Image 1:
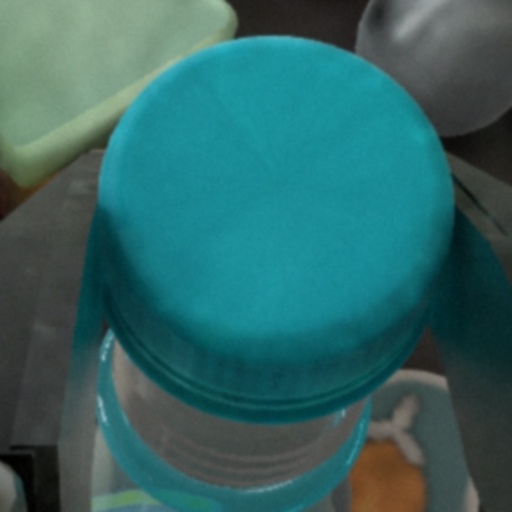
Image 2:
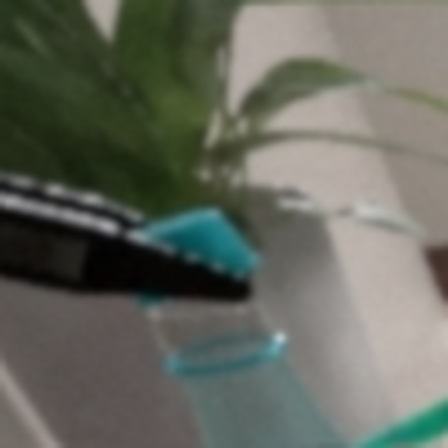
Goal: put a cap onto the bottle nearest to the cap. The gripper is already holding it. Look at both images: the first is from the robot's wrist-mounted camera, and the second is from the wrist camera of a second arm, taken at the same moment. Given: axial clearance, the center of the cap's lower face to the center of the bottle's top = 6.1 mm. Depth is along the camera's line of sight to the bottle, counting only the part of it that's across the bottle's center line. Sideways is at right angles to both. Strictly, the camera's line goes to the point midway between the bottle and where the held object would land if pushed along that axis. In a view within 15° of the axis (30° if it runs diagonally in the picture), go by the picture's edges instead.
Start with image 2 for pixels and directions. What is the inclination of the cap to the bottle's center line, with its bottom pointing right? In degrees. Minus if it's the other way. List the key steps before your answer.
Bottom at (202, 283)
10 mm back along its center line: (176, 252)
If it were straight, that would be at (185, 251)
The difference has a component of 8.5 px left
At about 4.39 px/mm, that's 8.5 / 4.39 = 1.9 mm
Its tail end leans asin(1.9 / 10) = 11° that way, so its bottom points right
=> 11
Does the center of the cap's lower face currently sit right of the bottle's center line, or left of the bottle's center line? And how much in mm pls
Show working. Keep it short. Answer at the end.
Bottom at (202, 283), bottle at (200, 304)
Gap along the axis ≈ 6.1 mm
Pushed straight on, it lands at (212, 303)
Its miss has a component of 12.1 px right
Scale that way ≈ 4.26 px/mm
Offset = 12.1 / 4.26 = 2.8 mm
=> 2.8 mm right
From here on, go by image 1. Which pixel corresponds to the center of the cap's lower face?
(265, 257)
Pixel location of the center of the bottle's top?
(253, 316)
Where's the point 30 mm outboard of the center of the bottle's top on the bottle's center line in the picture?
(307, 127)
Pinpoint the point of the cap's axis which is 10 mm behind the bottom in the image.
(272, 217)
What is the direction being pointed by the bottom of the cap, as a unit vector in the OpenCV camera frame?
[-0.02, 0.40, 0.92]
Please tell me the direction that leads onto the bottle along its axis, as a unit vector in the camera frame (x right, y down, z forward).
[-0.11, 0.58, 0.81]
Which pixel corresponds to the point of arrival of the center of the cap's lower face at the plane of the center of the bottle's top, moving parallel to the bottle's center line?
(256, 290)
